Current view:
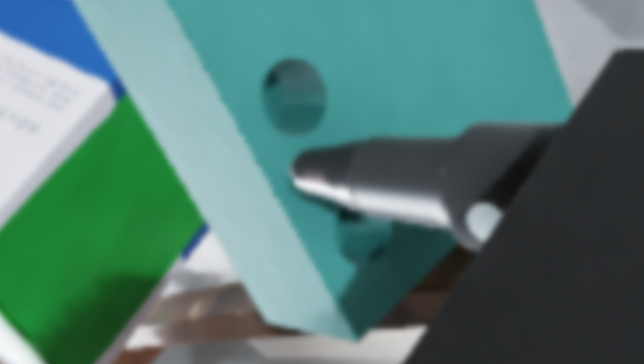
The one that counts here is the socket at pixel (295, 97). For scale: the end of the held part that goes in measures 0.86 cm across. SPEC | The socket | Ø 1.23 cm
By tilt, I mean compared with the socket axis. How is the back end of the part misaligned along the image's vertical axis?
Tilted down

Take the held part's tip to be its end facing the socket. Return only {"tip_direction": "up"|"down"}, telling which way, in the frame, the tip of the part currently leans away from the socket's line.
{"tip_direction": "up"}

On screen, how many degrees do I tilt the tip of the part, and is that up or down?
2°, down

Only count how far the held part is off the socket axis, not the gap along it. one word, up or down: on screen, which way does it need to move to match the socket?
up

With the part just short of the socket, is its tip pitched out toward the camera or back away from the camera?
Out toward the camera

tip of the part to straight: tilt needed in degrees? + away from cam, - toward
+4°

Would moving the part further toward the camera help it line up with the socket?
No
